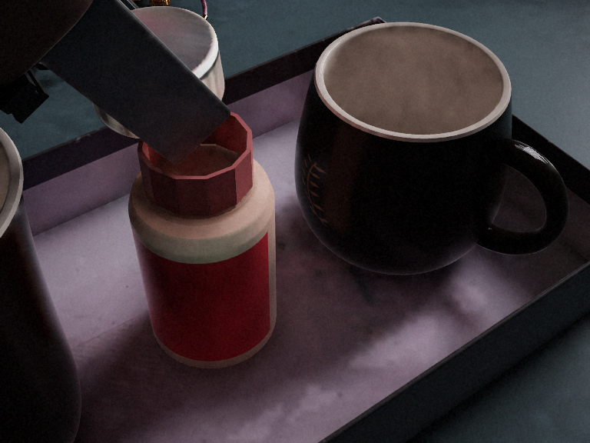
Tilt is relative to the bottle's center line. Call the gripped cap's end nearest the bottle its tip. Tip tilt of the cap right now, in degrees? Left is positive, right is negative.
-4.7°
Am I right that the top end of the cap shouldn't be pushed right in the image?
No
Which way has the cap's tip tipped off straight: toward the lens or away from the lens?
Away from the lens, by 2.8°.
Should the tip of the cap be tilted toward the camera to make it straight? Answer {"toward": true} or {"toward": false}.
{"toward": true}
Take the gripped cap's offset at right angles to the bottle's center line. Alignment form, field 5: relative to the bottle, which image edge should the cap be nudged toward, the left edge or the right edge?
Right edge
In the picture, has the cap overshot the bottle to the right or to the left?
It has overshot to the left.
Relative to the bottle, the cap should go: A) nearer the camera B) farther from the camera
A
